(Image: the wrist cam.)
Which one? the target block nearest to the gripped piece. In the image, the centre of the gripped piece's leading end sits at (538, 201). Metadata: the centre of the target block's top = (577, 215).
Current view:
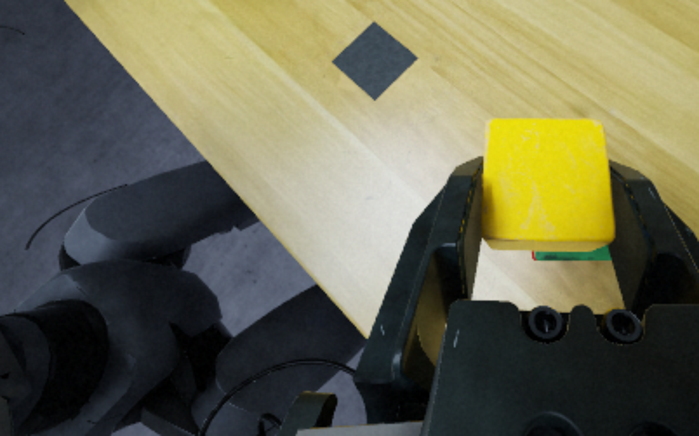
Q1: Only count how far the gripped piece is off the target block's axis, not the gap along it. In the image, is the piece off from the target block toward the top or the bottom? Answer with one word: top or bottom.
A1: top
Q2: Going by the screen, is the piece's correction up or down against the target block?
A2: The correction is down on the screen.
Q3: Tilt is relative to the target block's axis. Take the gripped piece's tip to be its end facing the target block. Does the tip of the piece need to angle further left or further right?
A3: Further right
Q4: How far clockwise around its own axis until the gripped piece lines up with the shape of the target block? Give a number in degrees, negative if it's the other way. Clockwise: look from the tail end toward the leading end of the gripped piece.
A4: -1
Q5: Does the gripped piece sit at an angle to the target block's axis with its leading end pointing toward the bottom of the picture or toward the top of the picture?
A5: down
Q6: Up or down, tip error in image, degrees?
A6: Down 8°
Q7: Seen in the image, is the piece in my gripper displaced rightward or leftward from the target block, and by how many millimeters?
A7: Leftward, 18.2 mm
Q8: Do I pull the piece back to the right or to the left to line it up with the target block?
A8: right
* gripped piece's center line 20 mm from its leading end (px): (541, 190)
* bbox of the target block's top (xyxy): [531, 170, 626, 261]
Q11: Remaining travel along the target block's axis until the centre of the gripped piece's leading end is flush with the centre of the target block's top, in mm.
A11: Can't tell exactly when looking along the axis: about 2 to 19 mm. A side view would help.
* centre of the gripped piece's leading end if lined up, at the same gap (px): (582, 213)
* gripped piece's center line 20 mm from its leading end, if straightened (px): (540, 197)
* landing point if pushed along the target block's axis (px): (537, 204)
